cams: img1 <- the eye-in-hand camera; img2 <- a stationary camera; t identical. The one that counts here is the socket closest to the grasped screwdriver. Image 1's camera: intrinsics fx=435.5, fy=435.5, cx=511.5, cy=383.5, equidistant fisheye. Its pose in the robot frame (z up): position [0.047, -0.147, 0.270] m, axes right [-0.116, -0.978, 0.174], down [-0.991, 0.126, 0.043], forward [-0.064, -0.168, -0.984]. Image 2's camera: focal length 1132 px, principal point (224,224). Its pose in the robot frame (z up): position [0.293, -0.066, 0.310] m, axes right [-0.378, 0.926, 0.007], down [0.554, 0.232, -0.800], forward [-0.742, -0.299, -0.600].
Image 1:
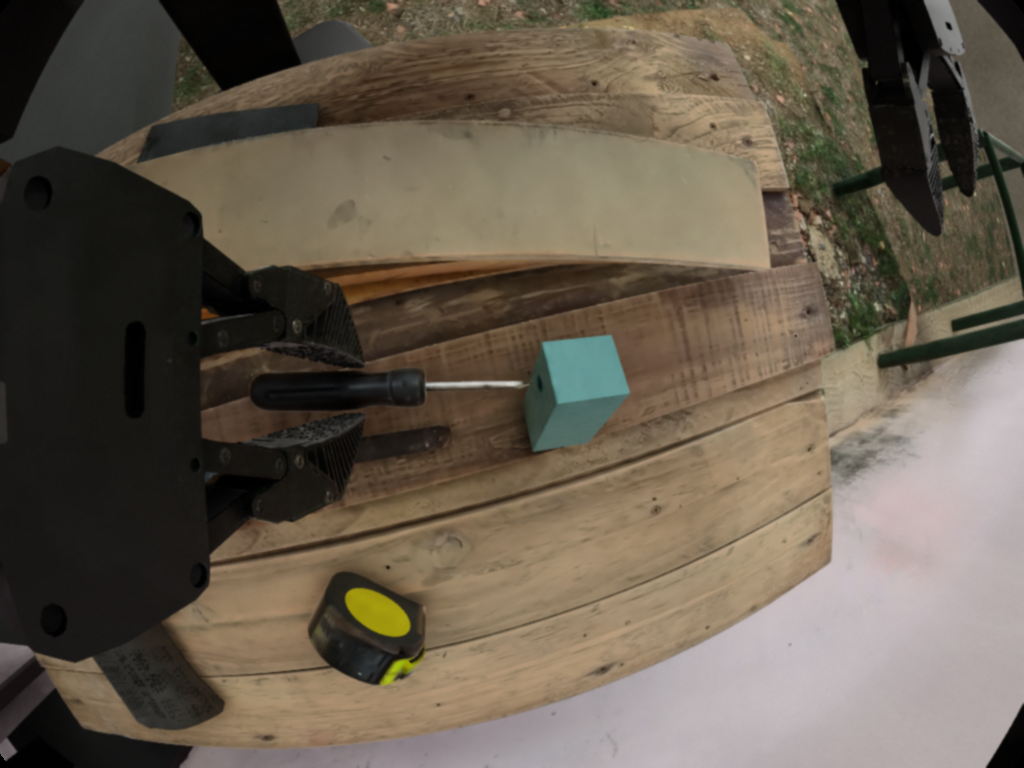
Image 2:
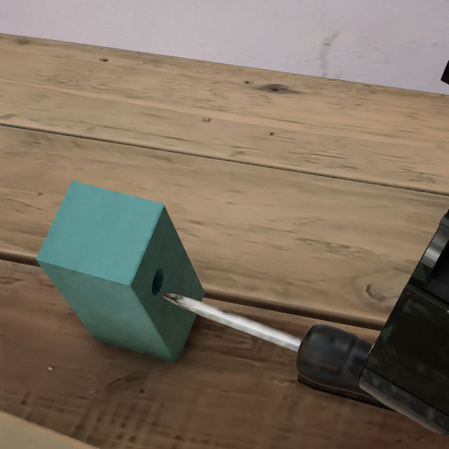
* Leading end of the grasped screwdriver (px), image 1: (533,384)
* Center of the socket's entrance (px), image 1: (539,384)
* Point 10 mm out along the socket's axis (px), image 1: (519,386)
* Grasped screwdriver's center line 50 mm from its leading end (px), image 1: (430,386)
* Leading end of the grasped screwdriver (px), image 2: (163,294)
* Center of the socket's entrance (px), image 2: (157,282)
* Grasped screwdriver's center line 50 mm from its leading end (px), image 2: (297,345)
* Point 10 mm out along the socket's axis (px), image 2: (185,289)
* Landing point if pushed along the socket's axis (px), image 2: (158,293)
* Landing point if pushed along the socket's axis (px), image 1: (537,383)

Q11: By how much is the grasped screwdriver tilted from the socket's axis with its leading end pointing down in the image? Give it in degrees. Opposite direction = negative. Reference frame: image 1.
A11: 6

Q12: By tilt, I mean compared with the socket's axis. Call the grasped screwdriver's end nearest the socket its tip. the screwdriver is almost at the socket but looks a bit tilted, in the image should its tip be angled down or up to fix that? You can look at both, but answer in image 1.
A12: its tip should be angled up.

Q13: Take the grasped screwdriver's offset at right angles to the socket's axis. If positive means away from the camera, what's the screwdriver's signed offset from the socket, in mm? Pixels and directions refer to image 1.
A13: +5.0 mm

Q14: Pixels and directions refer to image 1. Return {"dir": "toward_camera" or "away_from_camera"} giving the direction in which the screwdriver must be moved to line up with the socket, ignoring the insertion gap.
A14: {"dir": "toward_camera"}
